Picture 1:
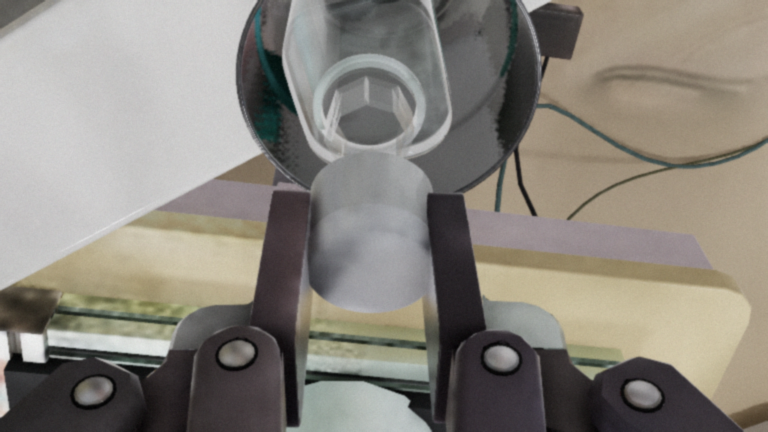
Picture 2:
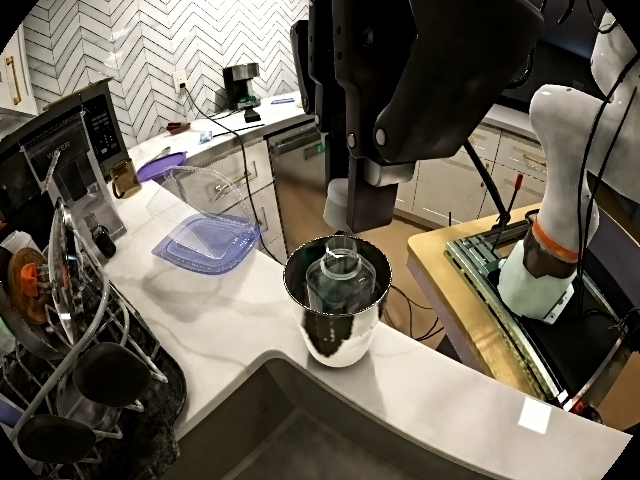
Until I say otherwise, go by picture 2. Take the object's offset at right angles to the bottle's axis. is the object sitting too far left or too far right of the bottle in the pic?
too far right
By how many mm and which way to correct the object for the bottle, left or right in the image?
2.4 mm left
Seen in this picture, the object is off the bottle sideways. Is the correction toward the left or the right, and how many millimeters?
Toward the left, 2.4 mm
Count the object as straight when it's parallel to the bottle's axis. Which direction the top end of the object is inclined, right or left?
It is inclined to the right.
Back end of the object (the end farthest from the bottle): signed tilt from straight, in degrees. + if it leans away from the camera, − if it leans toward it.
5°
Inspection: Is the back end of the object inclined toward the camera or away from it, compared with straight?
The back end is inclined 5° away from the camera.
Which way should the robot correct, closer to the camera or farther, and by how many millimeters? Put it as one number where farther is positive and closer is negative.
-1.6 mm
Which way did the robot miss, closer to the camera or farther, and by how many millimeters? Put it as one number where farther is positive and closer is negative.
+1.6 mm
